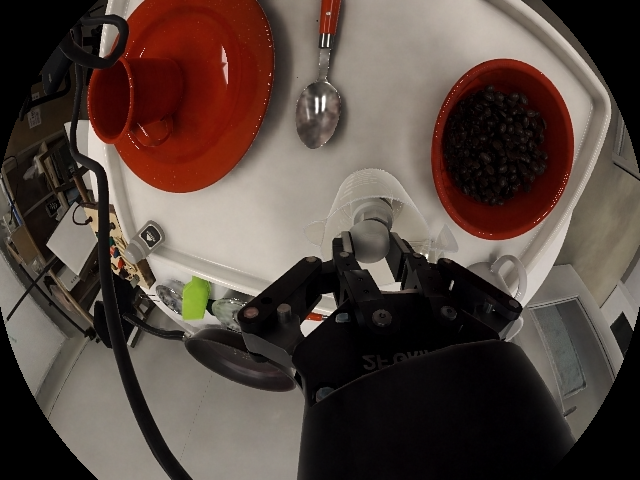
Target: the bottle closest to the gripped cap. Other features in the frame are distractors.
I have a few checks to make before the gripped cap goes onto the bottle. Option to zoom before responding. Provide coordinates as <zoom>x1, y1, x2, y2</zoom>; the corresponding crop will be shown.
<zoom>320, 200, 420, 300</zoom>
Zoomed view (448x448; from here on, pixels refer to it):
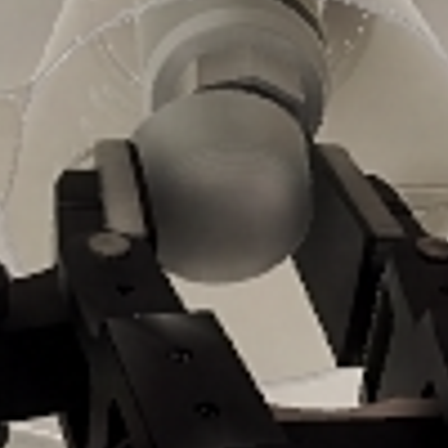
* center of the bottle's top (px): (241, 141)
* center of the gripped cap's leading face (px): (214, 167)
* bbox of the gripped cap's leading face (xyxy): [120, 89, 307, 235]
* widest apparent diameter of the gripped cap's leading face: 189 px
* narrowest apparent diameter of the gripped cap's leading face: 143 px
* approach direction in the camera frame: [0.15, -0.58, 0.80]
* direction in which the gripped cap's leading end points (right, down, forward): [0.03, -0.65, 0.76]
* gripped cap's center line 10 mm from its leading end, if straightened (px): (216, 202)
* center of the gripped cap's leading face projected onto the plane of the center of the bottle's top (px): (213, 147)
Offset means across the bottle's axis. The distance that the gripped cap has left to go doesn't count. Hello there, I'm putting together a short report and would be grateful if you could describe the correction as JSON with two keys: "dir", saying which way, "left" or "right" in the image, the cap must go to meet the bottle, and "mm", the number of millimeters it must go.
{"dir": "right", "mm": 4.9}
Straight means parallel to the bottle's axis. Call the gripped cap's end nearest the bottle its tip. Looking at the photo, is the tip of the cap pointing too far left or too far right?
It's pointing too far left.
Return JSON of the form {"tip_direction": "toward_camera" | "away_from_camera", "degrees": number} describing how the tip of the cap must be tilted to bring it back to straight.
{"tip_direction": "away_from_camera", "degrees": 6}
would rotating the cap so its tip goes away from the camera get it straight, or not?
yes
